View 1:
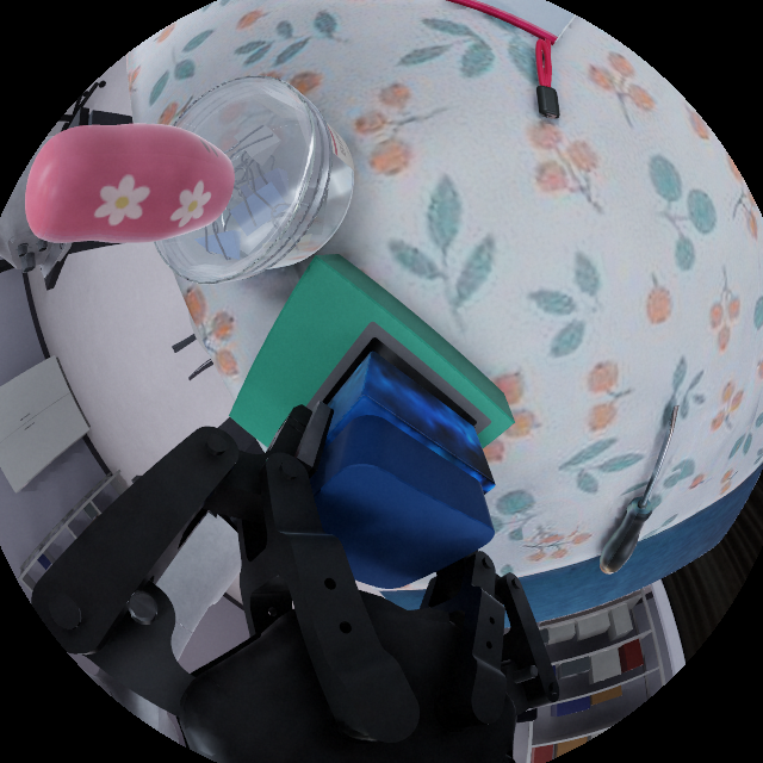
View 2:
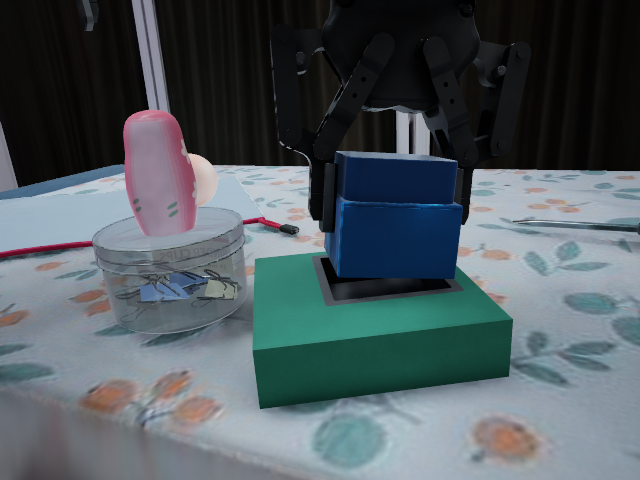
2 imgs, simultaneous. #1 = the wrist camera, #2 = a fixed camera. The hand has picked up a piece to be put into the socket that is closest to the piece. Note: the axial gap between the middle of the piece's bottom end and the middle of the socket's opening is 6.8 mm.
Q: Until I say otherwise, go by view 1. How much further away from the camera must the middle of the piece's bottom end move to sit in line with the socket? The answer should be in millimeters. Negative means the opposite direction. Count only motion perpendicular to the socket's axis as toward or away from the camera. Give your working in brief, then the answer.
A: View 1: leading end at [384, 436], socket at [386, 424]
View 2: leading end at [383, 261], socket at [379, 271]
Let g be the gap along the axis, d the offset away from view 1's camera, and s the offset to the right in view 1
s ≈ 0.9 mm
In view 1 it looks 5.9 mm out along the axis: 0.58 g + 0.82 d = 5.9
In view 2 it looks 5.7 mm out along the axis: 0.92 g - 0.31 d + 0.24 s = 5.7
Solving: g = 6.8 mm, d = 2.4 mm
=> -2.4
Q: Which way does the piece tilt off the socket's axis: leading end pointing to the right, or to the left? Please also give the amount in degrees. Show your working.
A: Leading end at [384, 436]
50 mm back along its center line: [380, 521]
If it were straight, that would be at [358, 518]
The difference has a component of 21.3 px to the right
At about 2.88 px/mm, that's 21.3 / 2.88 = 7.4 mm
Its rear end leans asin(7.4 / 50) = 9° that way, so its leading end points to the left
=> Left, 9 degrees
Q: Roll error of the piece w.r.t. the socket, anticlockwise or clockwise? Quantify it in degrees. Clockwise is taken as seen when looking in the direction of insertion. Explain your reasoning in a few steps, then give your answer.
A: Across its leading end, its midline runs from [330, 400] to [431, 466]
Matched to the socket, that would run from [330, 400] to [431, 465]
So it's rolled about 1° clockwise
=> Clockwise, 1 degree
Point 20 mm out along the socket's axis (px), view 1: [378, 449]
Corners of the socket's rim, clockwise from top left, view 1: [374, 336], [478, 422], [395, 487], [305, 423]
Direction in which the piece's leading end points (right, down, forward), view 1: [0.04, -0.44, 0.90]
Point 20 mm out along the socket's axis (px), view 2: [378, 239]
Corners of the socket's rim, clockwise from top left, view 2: [319, 258], [415, 248], [452, 287], [334, 301]
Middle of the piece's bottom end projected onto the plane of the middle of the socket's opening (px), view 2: [383, 272]
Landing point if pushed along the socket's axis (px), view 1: [387, 428]
